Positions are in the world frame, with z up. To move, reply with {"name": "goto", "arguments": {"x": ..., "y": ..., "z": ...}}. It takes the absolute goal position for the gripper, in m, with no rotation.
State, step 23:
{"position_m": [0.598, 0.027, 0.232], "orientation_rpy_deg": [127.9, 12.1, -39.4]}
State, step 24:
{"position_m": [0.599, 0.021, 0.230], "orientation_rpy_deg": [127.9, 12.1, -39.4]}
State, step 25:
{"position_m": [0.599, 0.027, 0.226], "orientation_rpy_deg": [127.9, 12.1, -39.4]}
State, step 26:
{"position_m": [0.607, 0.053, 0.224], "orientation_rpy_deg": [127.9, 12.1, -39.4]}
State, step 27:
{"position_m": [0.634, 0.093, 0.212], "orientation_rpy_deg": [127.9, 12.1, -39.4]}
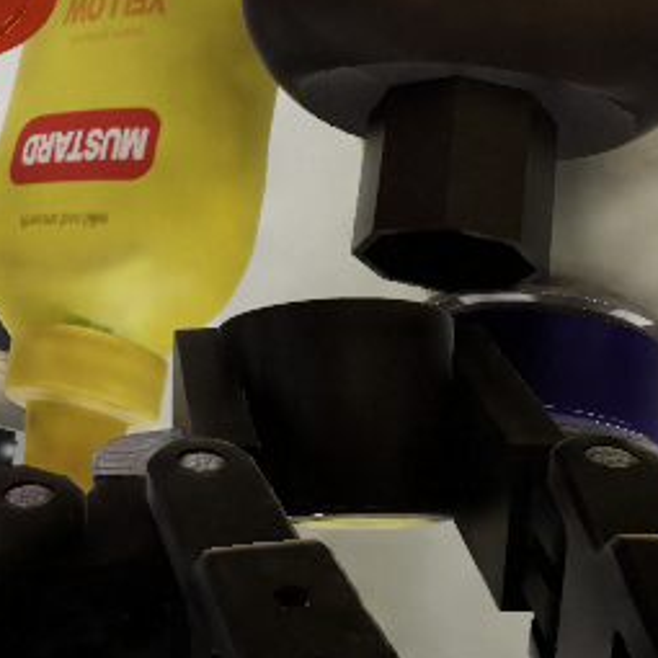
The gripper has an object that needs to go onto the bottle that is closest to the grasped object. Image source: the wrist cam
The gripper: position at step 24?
[0.599, 0.021, 0.230]
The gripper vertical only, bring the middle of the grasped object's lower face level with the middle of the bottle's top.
{"name": "goto", "arguments": {"x": 0.634, "y": 0.093, "z": 0.201}}
